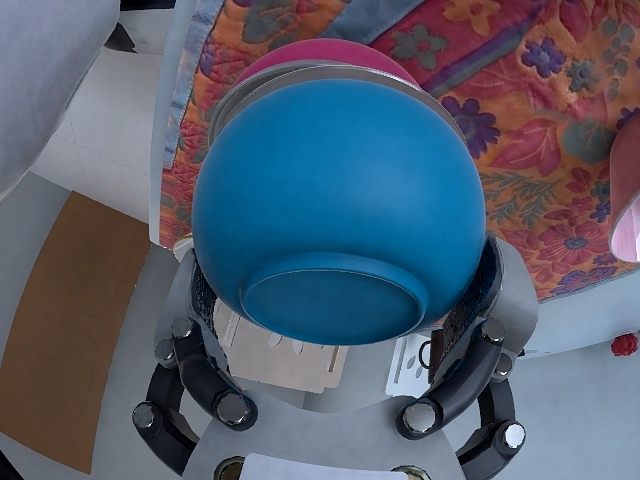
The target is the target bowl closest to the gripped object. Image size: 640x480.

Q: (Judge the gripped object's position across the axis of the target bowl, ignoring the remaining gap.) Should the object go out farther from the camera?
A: Yes
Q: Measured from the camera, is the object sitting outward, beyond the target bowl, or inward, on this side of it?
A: Inward
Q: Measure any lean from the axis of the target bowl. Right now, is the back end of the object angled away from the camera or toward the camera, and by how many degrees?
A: Toward the camera, 9 degrees
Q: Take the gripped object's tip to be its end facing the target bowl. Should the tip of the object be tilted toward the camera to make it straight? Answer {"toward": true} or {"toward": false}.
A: {"toward": true}
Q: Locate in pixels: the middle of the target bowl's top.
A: (320, 174)
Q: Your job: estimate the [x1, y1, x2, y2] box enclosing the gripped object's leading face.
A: [212, 64, 469, 265]
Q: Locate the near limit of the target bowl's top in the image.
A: (336, 65)
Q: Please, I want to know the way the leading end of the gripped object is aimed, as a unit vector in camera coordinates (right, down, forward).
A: [0.09, -0.78, 0.62]
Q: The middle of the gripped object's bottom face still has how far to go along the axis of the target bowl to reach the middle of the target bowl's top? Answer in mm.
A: 13.8 mm
